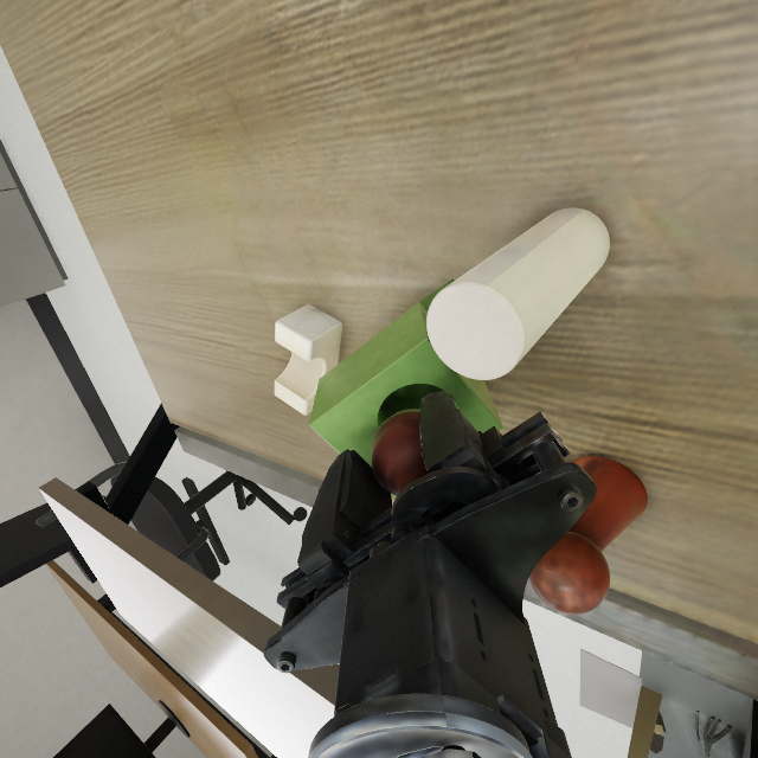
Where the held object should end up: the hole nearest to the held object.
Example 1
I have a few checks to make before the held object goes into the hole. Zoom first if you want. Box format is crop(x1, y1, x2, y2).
crop(320, 330, 510, 520)
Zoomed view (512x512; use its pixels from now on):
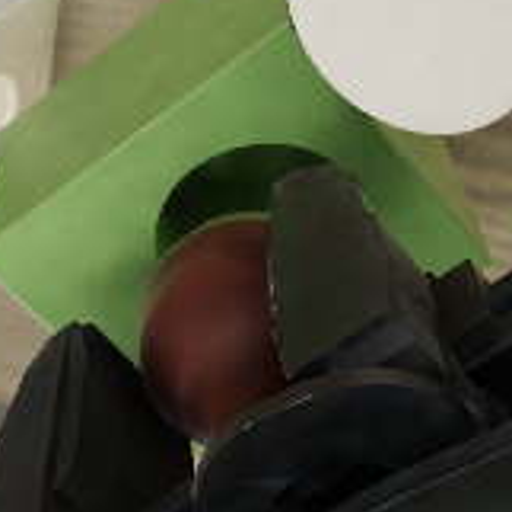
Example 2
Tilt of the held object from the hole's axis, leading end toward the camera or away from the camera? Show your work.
Leading end at (250, 286)
20 mm back along its center line: (251, 361)
If it were straight, that would be at (260, 371)
The difference has a component of 10.0 px toward the camera
At about 5.87 px/mm, that's 10.0 / 5.87 = 1.7 mm
Its tail end leans asin(1.7 / 20) = 5° that way, so its leading end points away from the camera
So: away
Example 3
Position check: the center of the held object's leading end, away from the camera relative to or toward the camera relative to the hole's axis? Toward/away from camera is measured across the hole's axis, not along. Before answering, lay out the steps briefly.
Leading end at (250, 286), hole at (264, 241)
Gap along the axis ≈ 1.9 mm
Pushed straight in, it lands at (249, 279)
Its miss has a component of 35.9 px away from the camera
Scale that way ≈ 5.57 px/mm
Offset = 35.9 / 5.57 = 6.4 mm
So: away
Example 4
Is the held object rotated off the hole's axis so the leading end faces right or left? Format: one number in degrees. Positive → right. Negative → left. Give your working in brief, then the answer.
Leading end at (250, 286)
20 mm back along its center line: (251, 361)
If it were straight, that would be at (260, 371)
The difference has a component of 7.6 px left
At about 7.34 px/mm, that's 7.6 / 7.34 = 1.0 mm
Its tail end leans asin(1.0 / 20) = 3° that way, so its leading end points right
So: +3
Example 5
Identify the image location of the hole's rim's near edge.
(253, 144)
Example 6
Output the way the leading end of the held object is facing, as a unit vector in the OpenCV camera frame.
[0.06, -0.40, 0.91]
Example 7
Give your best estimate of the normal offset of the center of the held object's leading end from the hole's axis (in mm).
7.1 mm
